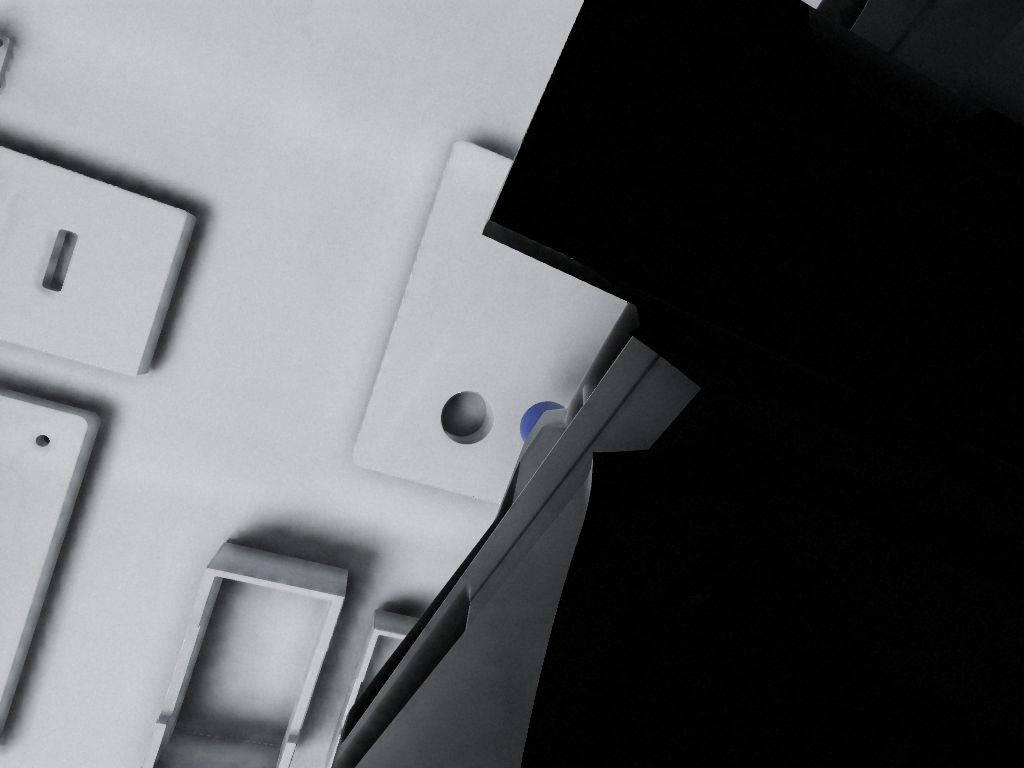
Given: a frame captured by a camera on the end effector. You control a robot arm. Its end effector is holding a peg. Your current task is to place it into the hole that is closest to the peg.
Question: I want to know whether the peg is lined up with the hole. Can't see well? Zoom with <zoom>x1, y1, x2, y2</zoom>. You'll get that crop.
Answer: <zoom>430, 240, 730, 540</zoom>
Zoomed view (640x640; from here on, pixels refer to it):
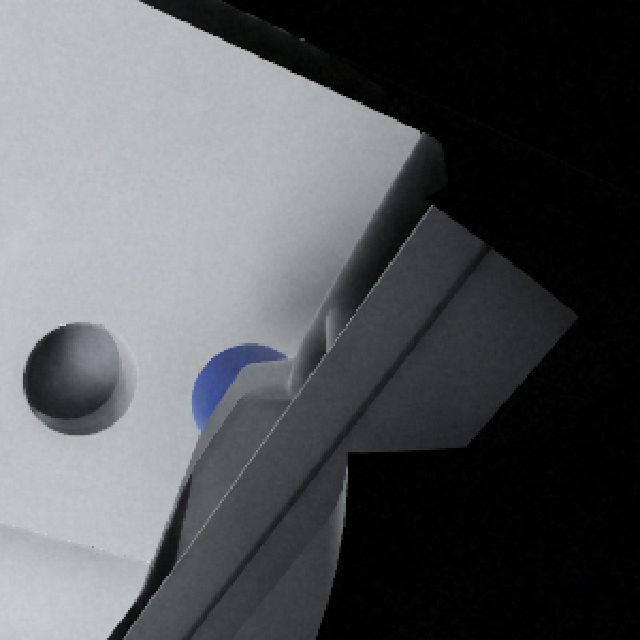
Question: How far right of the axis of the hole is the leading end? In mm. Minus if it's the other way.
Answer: 19.9
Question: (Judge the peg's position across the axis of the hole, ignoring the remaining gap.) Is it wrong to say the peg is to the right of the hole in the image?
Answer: No
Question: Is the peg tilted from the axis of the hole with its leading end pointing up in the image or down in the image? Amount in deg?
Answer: Up, 5°
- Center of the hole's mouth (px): [81, 379]
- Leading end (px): [248, 399]
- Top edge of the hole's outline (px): [80, 322]
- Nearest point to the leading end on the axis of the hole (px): [105, 403]
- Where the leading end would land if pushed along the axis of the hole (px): [209, 376]
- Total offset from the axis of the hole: 19.9 mm
